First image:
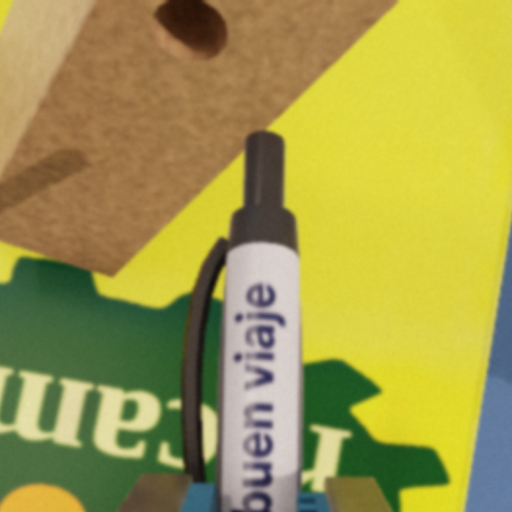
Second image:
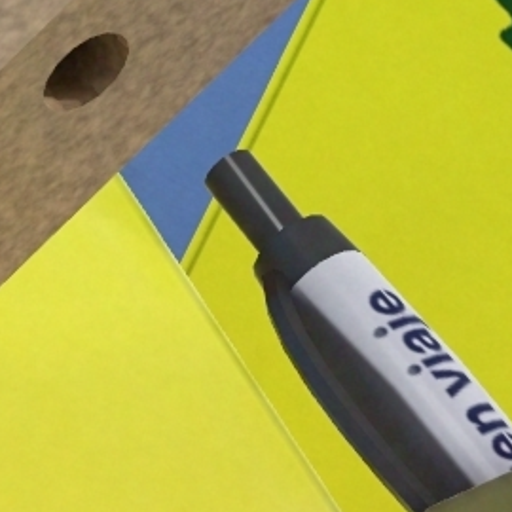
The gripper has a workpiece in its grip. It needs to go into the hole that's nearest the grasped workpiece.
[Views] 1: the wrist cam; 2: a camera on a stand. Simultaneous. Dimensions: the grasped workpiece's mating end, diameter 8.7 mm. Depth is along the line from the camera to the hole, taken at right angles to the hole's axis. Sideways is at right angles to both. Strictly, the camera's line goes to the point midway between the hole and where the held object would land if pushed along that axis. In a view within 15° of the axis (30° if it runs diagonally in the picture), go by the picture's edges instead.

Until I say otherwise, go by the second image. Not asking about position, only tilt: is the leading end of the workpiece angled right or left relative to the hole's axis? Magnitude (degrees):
Right, 2°
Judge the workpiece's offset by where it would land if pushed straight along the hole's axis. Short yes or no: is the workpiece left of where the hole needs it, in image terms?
No
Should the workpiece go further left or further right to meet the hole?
left
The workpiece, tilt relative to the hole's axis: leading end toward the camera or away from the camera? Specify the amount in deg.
Toward, 2°
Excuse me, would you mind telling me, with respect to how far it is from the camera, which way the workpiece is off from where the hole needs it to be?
Too far from the camera
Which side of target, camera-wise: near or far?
Far.
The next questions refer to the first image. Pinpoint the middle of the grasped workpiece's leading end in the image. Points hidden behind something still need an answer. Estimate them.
x=264, y=143
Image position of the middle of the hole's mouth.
x=189, y=31
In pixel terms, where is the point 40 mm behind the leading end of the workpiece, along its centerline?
x=259, y=458
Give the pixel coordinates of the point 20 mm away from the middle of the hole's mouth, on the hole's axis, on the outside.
x=184, y=184
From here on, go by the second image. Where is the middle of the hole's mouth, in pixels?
x=86, y=72
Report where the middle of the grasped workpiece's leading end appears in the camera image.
x=227, y=169
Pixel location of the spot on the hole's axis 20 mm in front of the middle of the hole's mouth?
x=214, y=219
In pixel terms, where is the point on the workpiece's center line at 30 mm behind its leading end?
x=421, y=408
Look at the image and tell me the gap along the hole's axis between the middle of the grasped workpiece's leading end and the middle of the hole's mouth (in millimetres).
12.1 mm
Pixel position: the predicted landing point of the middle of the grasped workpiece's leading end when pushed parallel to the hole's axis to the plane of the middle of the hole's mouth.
x=151, y=82
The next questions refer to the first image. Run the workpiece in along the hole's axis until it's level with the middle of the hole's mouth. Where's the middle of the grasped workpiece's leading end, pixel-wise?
x=267, y=54
